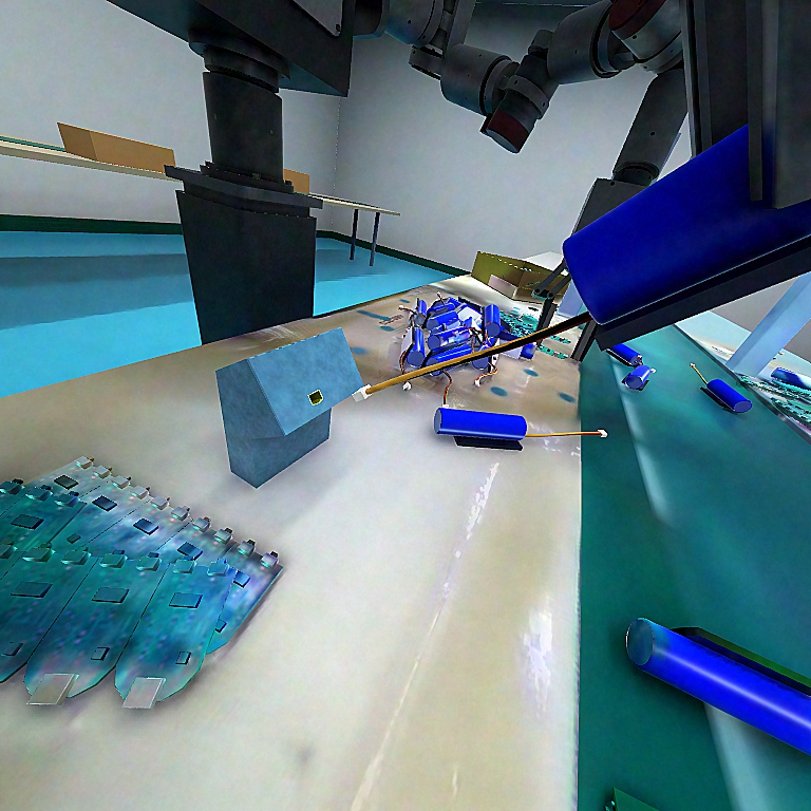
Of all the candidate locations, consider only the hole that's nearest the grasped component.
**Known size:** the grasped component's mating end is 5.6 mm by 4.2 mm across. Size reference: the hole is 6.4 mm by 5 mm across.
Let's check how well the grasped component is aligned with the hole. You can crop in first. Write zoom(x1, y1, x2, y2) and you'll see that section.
zoom(230, 350, 450, 570)
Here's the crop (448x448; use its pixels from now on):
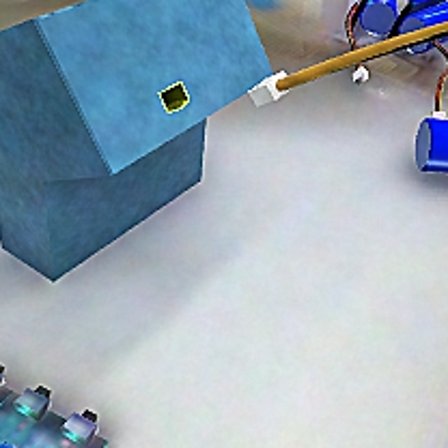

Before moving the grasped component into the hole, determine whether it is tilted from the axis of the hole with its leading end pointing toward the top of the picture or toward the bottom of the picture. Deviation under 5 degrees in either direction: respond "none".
Down

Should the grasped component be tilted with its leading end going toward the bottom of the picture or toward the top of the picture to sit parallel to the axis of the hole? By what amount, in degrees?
Up, 13 degrees

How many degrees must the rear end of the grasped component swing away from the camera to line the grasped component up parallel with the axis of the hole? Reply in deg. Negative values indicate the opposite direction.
4

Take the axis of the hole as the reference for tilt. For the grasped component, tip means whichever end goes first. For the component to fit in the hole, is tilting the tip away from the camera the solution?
No

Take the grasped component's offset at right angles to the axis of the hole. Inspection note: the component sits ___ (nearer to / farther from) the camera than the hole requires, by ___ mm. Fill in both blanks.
Nearer to, 7.9 mm

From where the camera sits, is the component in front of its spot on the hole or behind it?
in front

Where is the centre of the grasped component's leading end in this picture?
(261, 93)

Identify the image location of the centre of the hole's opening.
(175, 98)

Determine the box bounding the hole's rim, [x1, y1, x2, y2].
[160, 83, 187, 111]

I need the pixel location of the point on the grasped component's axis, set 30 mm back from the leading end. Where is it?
(379, 30)

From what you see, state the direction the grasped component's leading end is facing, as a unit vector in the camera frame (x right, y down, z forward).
[-0.70, 0.30, 0.65]

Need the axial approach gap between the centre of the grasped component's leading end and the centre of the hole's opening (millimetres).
34.4 mm

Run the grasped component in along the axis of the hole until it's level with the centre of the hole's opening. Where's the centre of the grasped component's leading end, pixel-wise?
(147, 113)
